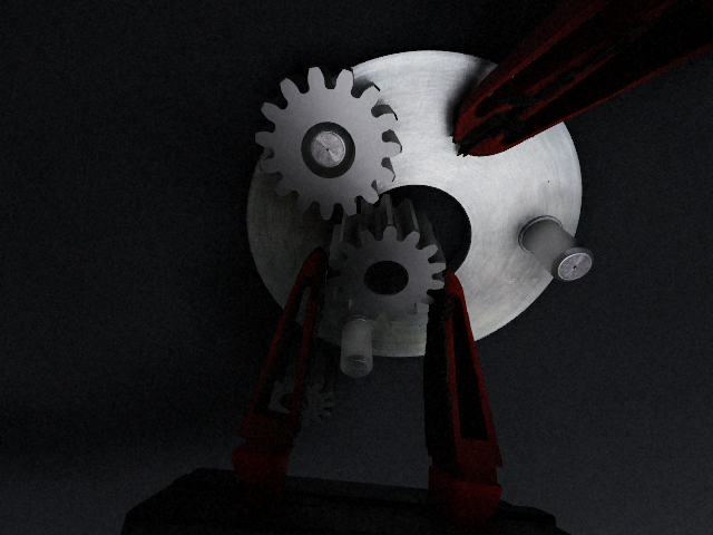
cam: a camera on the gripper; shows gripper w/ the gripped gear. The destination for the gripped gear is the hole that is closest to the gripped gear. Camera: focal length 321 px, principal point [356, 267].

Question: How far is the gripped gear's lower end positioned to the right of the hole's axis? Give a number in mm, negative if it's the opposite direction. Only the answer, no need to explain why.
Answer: -10.8
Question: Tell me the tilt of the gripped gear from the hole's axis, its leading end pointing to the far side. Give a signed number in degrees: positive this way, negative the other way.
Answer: -3
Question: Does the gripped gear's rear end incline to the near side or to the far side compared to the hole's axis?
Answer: far side
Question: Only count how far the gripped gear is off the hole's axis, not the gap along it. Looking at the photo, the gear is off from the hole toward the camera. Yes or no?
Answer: Yes
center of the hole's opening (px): [410, 244]
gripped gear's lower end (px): [383, 241]
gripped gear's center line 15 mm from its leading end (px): [384, 262]
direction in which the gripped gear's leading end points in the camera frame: [0.03, -0.58, 0.81]
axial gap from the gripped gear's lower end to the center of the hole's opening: 2.8 mm
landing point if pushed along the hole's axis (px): [382, 238]
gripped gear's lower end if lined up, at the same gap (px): [411, 247]
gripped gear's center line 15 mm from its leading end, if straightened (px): [385, 260]
